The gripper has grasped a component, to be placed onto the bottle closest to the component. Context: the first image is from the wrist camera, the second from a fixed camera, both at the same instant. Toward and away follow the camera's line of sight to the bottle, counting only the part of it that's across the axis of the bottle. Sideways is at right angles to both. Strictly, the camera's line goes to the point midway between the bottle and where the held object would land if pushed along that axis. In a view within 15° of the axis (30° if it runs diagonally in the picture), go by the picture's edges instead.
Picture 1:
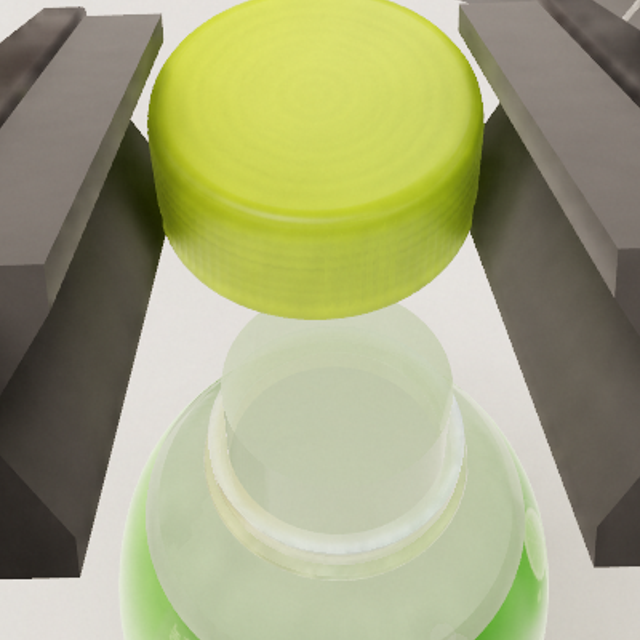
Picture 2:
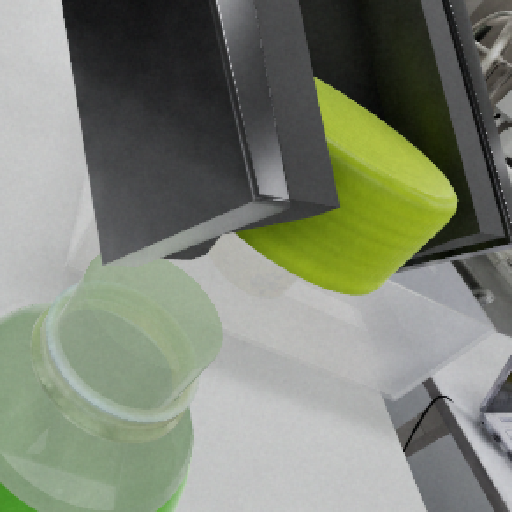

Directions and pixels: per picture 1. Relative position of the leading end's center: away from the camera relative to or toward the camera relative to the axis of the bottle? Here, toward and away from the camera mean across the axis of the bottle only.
Away
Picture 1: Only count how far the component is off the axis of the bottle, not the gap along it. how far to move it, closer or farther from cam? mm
closer, 5.3 mm
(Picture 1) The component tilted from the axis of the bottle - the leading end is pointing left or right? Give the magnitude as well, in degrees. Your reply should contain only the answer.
0.8 deg right
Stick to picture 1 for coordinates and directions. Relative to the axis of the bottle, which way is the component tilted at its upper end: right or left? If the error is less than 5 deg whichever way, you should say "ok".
ok
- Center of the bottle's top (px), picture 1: x=336, y=381
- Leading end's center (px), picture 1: x=316, y=188
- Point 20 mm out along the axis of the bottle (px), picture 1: x=339, y=274
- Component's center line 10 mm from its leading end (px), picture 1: x=314, y=116
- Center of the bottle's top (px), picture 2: x=156, y=303
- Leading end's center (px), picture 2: x=282, y=205
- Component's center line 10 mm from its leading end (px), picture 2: x=334, y=142
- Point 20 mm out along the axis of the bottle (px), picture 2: x=222, y=214
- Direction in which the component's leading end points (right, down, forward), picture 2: [-0.44, 0.69, 0.58]
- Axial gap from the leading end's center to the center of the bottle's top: 26.7 mm
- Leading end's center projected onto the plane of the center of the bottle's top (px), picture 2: x=179, y=329
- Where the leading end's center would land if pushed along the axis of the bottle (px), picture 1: x=317, y=341
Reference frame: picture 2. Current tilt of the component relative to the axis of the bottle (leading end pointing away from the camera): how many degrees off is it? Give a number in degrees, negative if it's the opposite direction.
-1.1
